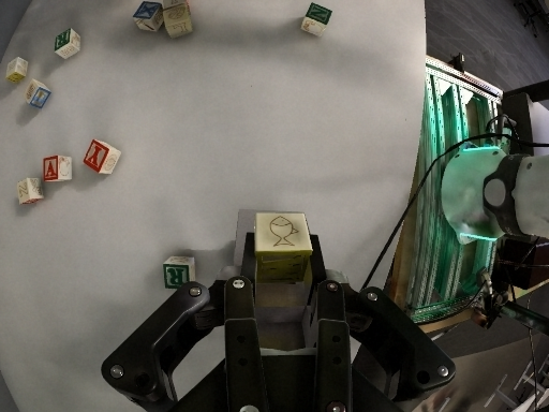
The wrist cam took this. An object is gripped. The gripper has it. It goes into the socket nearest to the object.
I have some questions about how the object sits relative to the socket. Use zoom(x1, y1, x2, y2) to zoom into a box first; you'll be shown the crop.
zoom(200, 210, 350, 360)
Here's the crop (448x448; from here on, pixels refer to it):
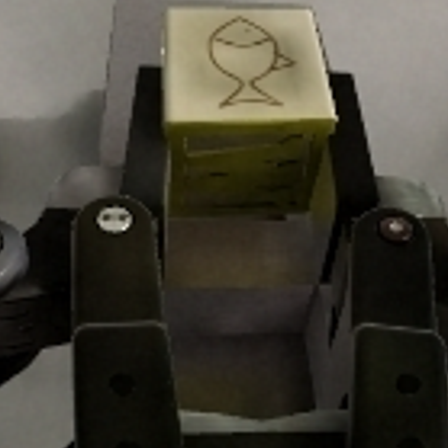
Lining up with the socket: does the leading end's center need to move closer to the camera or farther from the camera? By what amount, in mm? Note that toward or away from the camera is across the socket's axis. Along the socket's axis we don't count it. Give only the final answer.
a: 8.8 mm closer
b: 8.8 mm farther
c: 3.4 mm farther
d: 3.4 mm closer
b
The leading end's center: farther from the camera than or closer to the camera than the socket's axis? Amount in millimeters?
Closer, 8.8 mm
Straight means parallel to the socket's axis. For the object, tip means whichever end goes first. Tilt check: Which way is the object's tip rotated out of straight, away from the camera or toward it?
The tip is rotated 8° away from the camera.
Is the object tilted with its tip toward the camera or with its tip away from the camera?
It's tilted 8° with its tip away from the camera.
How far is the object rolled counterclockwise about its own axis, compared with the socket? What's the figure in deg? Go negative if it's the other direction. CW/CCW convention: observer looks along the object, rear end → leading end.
1
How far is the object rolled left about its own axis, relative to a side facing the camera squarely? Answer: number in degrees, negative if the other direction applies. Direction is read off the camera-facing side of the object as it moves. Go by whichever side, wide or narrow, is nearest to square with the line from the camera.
-10
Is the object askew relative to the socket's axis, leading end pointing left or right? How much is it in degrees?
0 degrees
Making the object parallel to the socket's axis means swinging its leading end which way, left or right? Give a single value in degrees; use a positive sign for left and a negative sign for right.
0
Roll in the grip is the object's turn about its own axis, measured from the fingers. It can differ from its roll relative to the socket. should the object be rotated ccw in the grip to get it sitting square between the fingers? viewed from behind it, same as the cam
no
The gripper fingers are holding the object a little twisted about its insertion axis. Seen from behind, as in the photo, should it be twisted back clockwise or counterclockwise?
Clockwise
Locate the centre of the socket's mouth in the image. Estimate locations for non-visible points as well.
(229,169)
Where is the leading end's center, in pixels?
(233,159)
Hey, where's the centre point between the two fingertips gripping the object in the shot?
(242,106)
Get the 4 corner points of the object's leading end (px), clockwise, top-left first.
(161,105), (293,105), (312,216), (162,219)
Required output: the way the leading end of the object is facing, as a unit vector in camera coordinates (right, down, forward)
[-0.08, 0.78, 0.62]
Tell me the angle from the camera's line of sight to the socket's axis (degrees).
46 degrees
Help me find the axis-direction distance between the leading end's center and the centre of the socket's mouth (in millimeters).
11.8 mm
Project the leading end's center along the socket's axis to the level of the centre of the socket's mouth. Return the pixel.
(227,196)
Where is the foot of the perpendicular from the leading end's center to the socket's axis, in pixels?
(235,131)
